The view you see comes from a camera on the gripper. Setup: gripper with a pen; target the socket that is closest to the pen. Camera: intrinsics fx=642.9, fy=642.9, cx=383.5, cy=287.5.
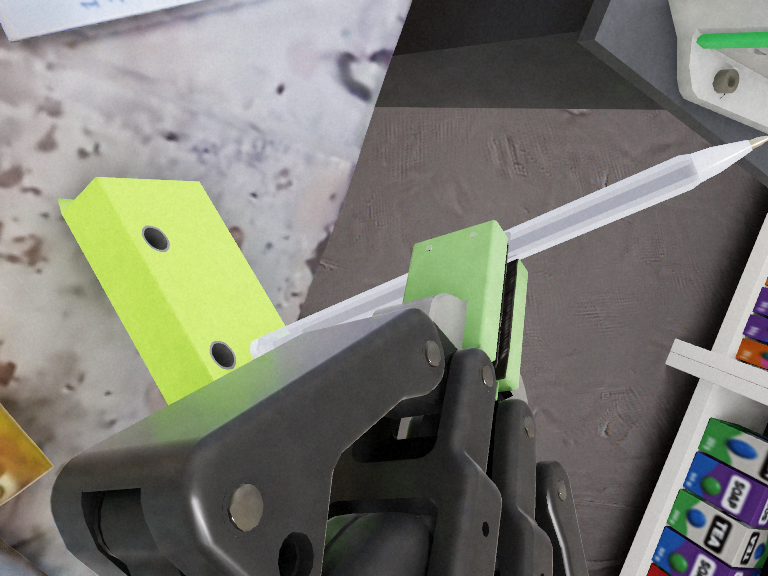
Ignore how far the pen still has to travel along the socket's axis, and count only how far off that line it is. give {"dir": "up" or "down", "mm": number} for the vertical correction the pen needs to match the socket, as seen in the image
{"dir": "up", "mm": 5.7}
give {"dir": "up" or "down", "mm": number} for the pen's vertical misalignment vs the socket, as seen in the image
{"dir": "down", "mm": 5.7}
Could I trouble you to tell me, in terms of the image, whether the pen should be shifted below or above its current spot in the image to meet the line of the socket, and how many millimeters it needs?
Above, 5.7 mm
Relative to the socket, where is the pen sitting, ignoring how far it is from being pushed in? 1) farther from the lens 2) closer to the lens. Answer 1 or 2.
2
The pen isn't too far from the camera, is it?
No, it isn't.
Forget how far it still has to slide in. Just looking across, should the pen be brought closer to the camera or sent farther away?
farther away
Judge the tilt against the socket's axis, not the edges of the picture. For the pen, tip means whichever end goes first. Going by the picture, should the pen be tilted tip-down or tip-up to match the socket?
tip-down
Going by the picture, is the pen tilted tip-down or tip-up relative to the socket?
tip-up
